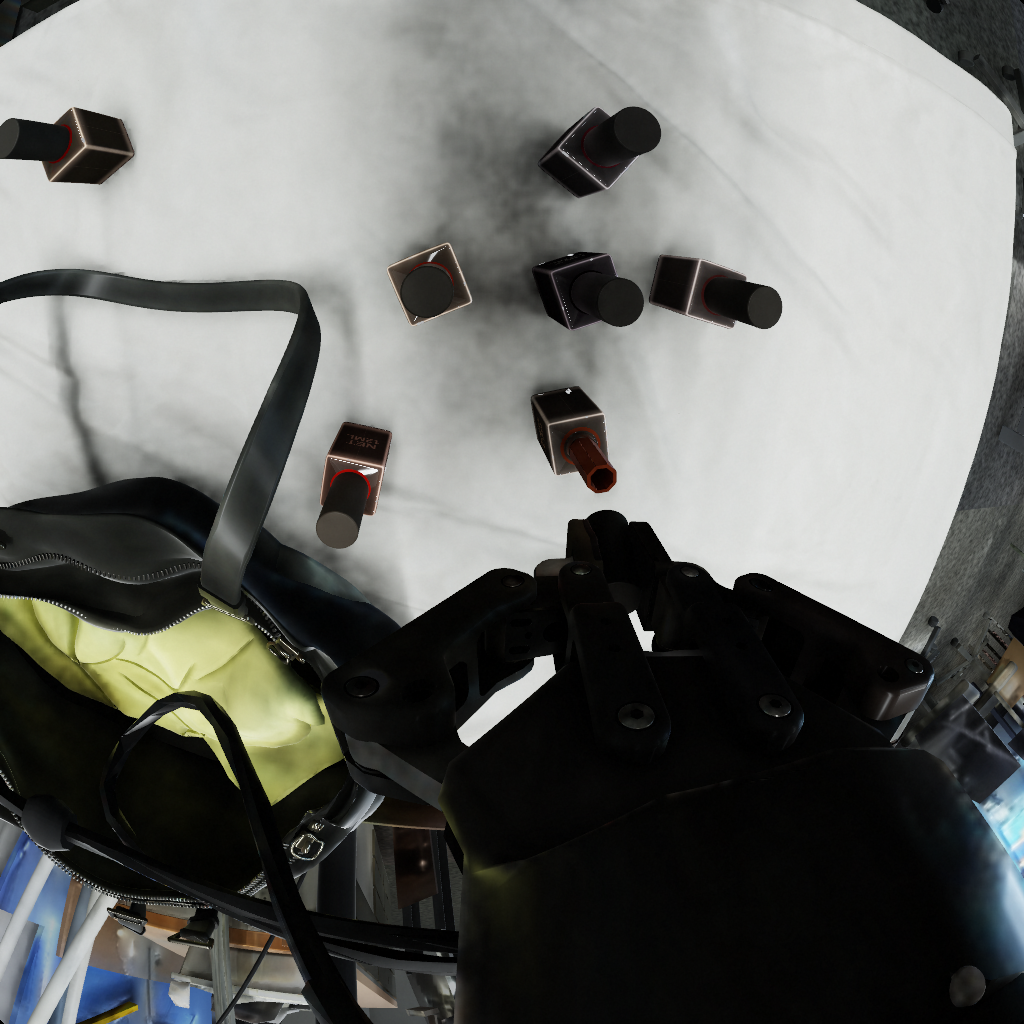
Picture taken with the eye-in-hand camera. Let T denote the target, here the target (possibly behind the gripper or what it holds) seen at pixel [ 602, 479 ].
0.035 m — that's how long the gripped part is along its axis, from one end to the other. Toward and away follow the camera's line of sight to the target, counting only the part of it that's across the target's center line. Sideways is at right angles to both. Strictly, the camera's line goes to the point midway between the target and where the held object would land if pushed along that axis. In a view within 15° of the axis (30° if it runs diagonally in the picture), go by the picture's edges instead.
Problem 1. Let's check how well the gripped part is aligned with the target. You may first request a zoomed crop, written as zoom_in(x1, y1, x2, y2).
zoom_in(520, 430, 740, 650)
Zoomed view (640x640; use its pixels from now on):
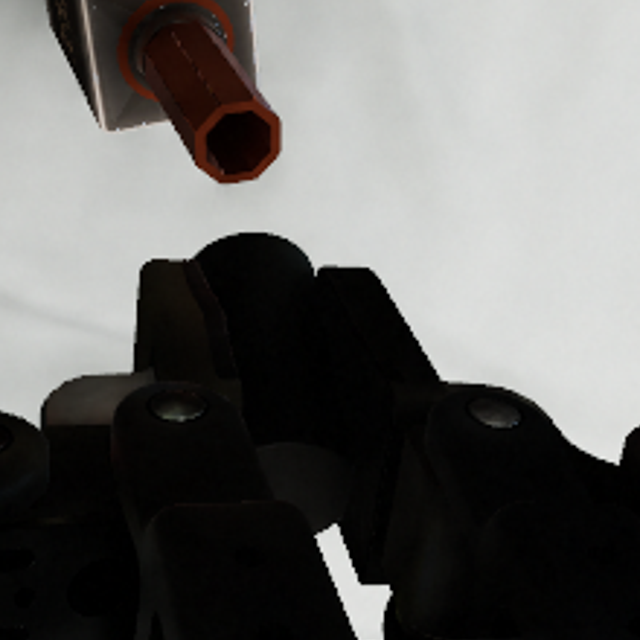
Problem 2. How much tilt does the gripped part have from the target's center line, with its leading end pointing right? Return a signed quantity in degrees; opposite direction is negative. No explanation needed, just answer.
13
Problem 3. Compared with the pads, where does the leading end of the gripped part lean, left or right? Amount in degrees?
right, 1°
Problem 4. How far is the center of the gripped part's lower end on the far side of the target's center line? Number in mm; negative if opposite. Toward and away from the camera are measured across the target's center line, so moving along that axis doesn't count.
5.6
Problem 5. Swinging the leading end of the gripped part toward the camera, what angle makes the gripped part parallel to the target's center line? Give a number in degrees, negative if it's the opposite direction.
-2
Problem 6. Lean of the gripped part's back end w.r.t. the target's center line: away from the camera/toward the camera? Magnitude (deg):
away, 2°
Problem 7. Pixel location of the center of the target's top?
[238, 143]
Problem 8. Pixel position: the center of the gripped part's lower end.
[247, 284]
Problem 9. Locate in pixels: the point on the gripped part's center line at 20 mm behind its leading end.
[265, 398]
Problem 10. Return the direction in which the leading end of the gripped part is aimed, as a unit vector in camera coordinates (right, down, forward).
[0.04, -0.62, 0.78]
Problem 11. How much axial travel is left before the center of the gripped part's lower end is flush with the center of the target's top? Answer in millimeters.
20.0 mm
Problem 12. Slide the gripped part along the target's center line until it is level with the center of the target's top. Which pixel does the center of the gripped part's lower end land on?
[204, 205]
